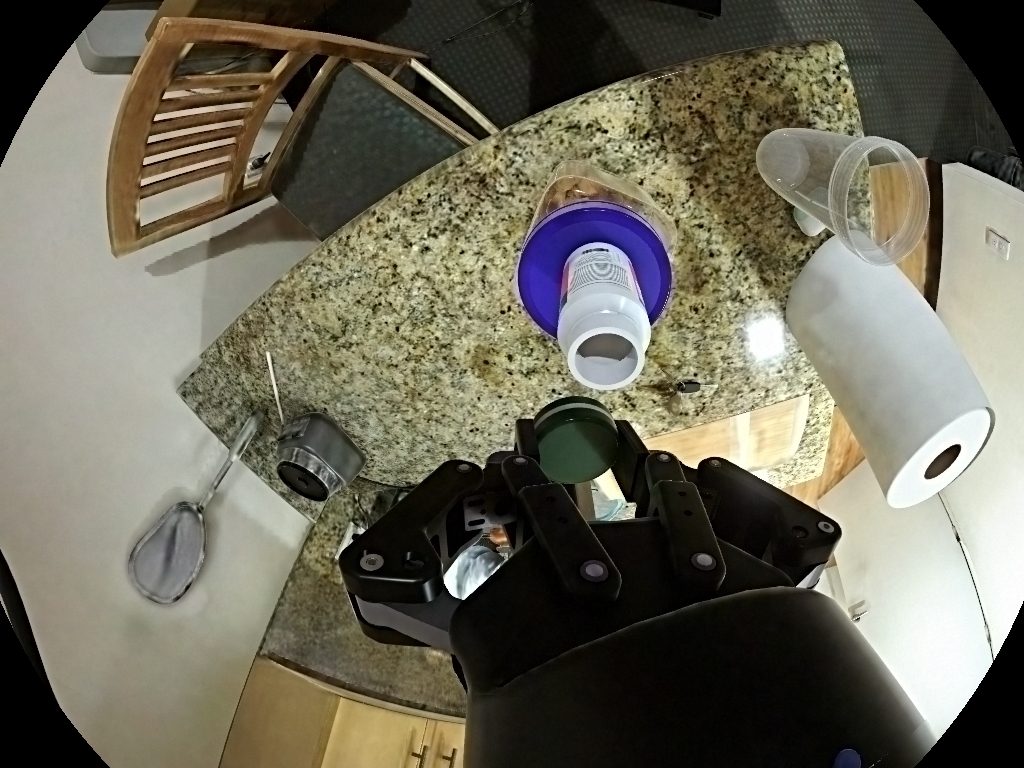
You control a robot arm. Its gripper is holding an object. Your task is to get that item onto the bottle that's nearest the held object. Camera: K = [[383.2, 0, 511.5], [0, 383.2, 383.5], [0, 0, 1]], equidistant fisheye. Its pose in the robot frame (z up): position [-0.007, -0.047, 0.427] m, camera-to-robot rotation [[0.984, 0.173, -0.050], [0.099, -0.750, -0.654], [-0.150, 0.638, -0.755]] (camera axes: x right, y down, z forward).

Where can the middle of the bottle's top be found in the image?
[606, 360]

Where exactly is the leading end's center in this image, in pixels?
[572, 431]

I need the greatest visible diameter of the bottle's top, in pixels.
78

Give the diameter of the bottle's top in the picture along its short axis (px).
63

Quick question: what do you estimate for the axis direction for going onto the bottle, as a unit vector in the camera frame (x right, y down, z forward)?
[0.15, -0.64, 0.75]

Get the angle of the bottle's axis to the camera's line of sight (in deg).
36

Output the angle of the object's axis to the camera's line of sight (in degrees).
40

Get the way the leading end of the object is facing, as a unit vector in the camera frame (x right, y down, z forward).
[0.00, -0.53, 0.85]

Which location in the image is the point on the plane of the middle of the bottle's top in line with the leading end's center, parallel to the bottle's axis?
[574, 384]

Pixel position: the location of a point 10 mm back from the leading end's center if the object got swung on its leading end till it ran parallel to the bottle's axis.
[571, 448]

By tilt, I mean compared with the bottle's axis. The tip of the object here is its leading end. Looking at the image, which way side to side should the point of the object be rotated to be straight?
Right

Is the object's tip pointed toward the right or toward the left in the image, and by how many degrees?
Toward the left, 10°

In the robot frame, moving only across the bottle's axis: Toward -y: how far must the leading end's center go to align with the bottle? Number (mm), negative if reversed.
-18.5

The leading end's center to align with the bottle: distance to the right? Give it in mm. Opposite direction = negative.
15.9

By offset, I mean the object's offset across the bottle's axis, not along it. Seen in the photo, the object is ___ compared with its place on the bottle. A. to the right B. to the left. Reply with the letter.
B

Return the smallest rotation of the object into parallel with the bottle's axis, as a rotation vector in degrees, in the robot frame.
[9, -8, 0]

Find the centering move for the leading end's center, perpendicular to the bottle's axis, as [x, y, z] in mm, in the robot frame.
[11.9, 18.5, 0.0]

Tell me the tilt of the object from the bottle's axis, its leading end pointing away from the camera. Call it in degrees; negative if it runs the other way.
7

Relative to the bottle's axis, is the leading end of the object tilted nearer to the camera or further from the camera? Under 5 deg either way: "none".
further

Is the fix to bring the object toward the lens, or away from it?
Toward the lens, 15.1 mm.
